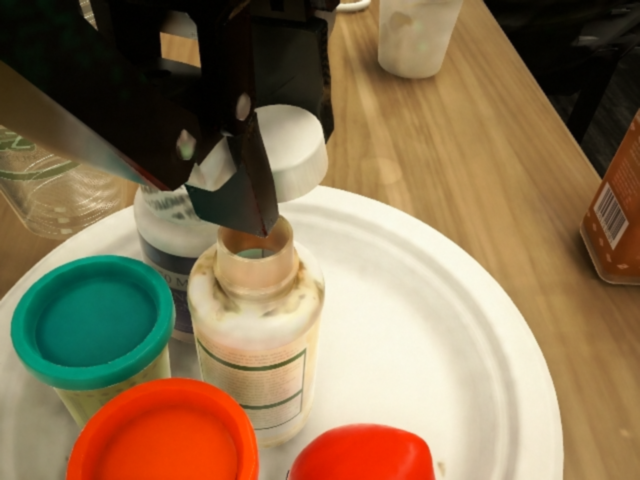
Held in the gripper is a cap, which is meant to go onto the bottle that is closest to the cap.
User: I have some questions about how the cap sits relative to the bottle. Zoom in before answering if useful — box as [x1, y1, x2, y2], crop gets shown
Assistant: [170, 70, 400, 300]
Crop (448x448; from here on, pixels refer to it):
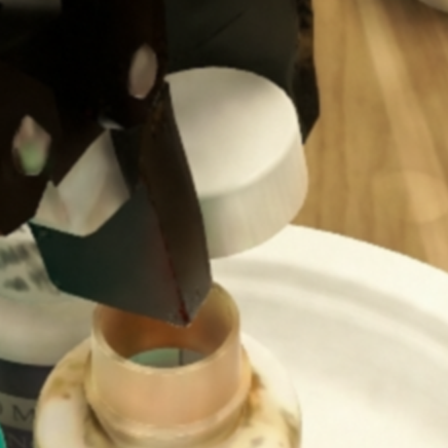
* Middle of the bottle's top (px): [166, 318]
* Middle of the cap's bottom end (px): [210, 190]
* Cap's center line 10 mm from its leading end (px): [198, 135]
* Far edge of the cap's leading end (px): [208, 127]
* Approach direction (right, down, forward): [-0.06, 0.70, 0.71]
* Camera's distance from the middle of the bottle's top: 17.0 cm
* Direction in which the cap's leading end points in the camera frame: [0.11, 0.64, 0.76]
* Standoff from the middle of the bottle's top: 18 mm
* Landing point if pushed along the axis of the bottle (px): [209, 283]
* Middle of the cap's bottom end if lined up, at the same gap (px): [164, 225]
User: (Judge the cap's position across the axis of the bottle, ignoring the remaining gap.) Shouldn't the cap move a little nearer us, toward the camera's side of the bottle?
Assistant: Yes
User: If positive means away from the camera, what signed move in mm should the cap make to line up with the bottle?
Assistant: -7 mm
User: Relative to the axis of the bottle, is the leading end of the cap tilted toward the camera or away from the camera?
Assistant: Away
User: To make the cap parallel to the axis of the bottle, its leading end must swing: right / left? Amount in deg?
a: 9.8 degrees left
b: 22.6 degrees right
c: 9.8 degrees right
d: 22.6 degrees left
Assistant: a
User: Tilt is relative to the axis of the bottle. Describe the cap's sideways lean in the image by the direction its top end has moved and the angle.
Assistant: Left, 9.8°
